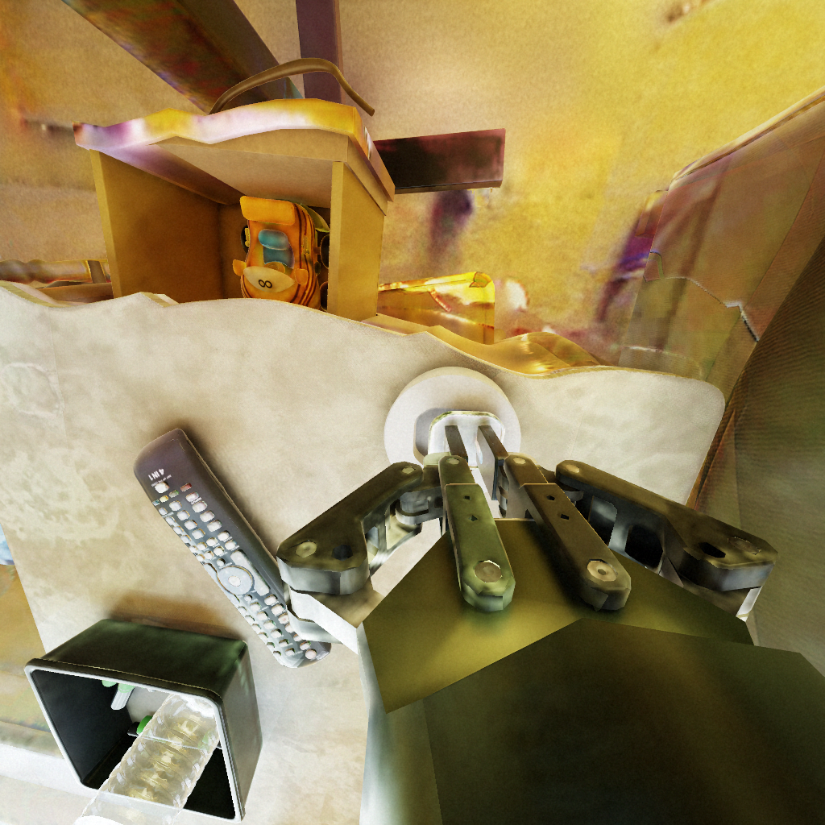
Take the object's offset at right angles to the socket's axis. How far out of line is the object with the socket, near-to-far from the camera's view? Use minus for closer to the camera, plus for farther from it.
-3 mm
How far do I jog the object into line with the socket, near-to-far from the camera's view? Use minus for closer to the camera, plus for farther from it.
+3 mm
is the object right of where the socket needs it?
yes
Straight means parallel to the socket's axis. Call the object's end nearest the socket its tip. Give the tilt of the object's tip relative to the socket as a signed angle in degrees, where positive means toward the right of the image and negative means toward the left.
-7°
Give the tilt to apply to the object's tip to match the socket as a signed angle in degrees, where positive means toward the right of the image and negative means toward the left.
+7°
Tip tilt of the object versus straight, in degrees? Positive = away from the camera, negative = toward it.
-11°
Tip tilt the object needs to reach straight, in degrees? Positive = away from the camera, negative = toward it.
+11°
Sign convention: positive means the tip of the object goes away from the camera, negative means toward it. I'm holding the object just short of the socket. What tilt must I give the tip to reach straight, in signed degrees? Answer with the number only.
11
